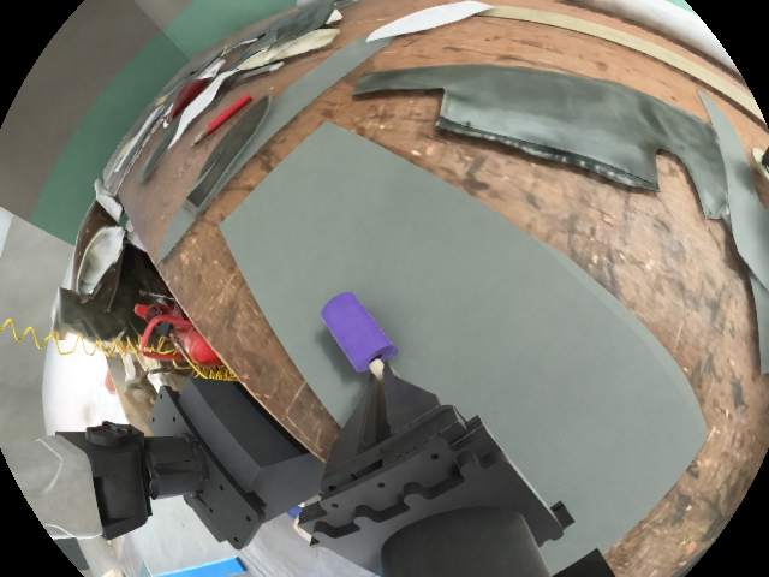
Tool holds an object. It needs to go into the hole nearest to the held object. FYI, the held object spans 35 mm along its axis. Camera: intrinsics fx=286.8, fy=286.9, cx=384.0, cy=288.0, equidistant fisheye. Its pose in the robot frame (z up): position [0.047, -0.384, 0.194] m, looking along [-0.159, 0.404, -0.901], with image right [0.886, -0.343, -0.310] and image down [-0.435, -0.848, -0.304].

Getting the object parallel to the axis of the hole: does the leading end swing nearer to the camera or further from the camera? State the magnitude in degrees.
0°
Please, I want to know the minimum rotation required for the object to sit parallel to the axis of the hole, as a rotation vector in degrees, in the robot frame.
[0, 0, 1]
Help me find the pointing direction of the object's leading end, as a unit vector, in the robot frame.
[-0.26, 0.97, 0.00]
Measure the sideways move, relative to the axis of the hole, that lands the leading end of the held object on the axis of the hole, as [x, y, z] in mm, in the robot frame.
[1.7, 0.5, -0.6]
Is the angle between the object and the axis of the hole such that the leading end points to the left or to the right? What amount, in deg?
right, 1°
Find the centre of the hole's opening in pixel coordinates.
(375, 359)
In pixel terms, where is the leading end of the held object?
(373, 361)
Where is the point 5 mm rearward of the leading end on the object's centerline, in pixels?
(378, 368)
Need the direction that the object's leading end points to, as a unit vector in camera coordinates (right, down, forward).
[-0.56, -0.71, 0.43]
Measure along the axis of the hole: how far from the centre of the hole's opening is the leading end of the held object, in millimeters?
0.6 mm
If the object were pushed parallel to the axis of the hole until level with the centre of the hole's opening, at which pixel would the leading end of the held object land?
(373, 360)
